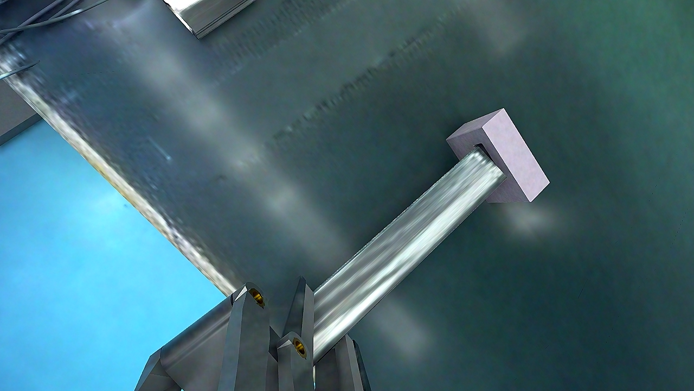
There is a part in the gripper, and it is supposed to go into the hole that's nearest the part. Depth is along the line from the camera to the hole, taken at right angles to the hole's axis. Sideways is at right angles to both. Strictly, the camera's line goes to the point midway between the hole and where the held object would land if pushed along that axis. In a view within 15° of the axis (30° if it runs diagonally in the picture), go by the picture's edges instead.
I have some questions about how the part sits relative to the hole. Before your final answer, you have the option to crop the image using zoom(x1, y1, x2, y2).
zoom(390, 90, 560, 260)
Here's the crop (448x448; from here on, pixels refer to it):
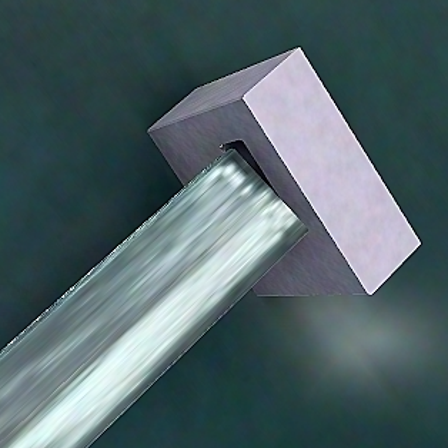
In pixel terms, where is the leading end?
[262, 193]
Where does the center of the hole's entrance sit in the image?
[259, 188]
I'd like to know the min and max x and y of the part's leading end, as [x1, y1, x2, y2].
[216, 147, 310, 239]
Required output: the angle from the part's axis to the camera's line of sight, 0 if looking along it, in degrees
52 deg
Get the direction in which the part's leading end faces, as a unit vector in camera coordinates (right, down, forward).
[0.75, -0.61, 0.25]
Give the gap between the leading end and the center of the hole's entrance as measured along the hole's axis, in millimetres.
3 mm
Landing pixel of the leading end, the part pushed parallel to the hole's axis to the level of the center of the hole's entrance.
[270, 186]
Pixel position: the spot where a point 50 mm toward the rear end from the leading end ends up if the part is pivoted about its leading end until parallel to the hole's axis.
[122, 323]
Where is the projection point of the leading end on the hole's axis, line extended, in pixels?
[251, 195]
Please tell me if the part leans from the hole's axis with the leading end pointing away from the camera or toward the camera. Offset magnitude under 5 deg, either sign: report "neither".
neither
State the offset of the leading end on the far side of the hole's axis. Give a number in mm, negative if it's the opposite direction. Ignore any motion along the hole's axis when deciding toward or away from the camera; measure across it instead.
-3
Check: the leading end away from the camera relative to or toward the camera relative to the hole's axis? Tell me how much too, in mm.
Toward, 3 mm
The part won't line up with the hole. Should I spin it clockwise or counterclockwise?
Spin it 14° clockwise.
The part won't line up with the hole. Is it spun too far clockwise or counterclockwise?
It's spun 14° too far counterclockwise.
